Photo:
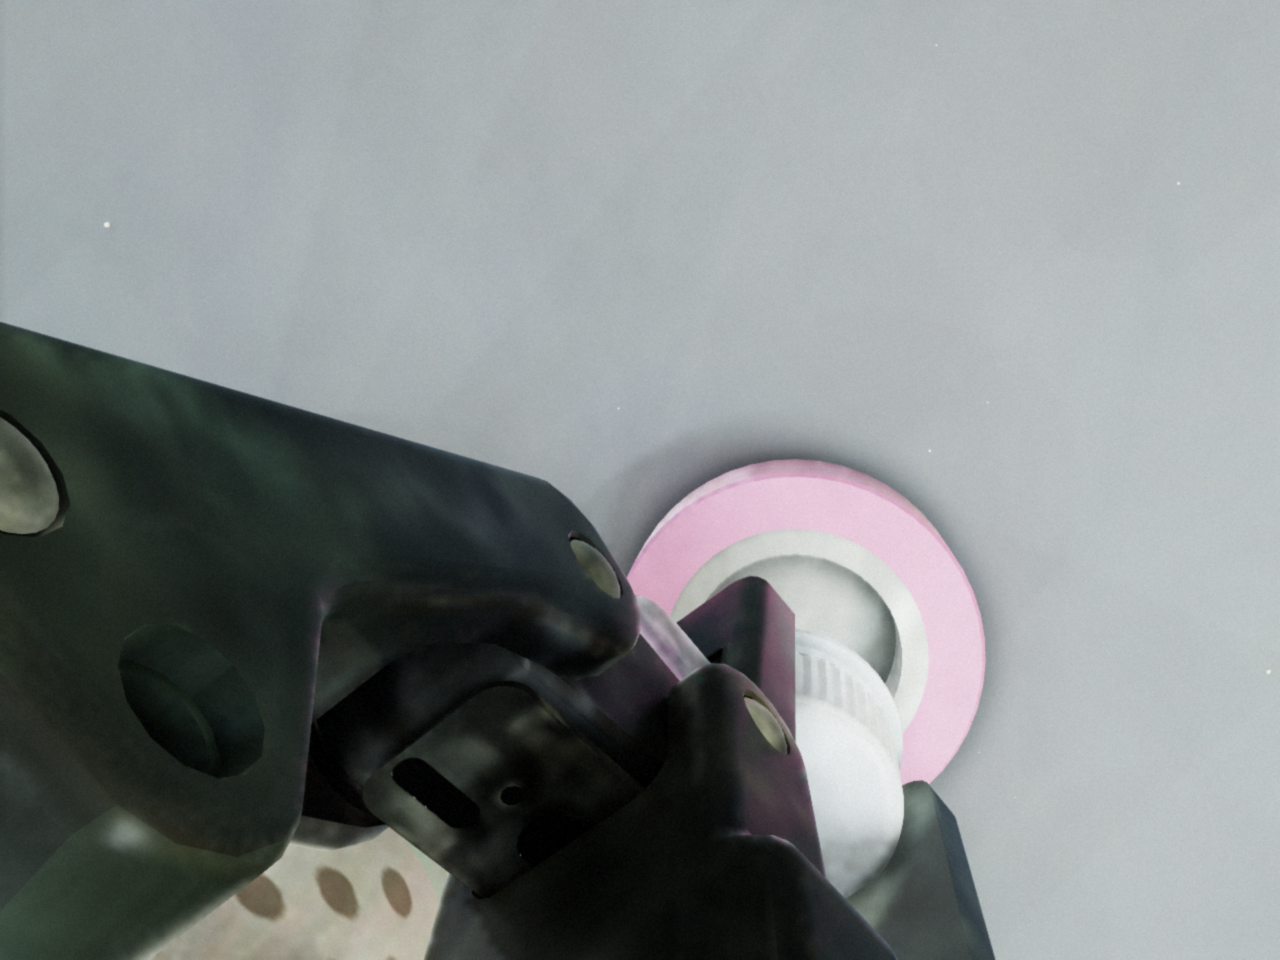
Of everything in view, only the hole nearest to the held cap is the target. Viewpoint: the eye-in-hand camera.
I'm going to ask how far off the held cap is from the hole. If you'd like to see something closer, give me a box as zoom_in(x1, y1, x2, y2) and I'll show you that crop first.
zoom_in(580, 440, 1060, 920)
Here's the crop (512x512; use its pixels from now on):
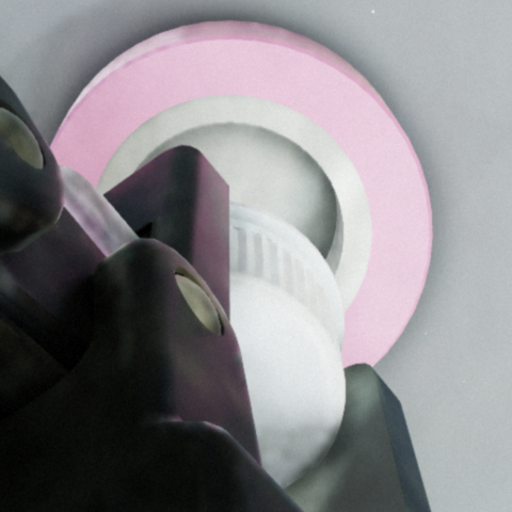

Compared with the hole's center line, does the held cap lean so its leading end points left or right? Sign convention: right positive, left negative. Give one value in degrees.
1

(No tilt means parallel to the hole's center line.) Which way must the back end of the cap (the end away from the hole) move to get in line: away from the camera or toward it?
Toward it

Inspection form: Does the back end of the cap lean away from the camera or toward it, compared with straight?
The back end leans 7° away from the camera.

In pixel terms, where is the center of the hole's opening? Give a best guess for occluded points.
(229,232)

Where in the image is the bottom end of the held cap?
(211,318)

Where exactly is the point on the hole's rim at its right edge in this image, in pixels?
(343,232)

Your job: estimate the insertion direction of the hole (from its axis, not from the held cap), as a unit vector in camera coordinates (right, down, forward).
[0.11, -0.14, 0.98]

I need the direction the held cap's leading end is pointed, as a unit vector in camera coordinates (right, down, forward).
[0.11, -0.26, 0.96]

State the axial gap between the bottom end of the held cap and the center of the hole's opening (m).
0.0324

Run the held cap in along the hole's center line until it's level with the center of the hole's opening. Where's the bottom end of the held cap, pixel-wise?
(212,233)

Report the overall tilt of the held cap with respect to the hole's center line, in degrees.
7
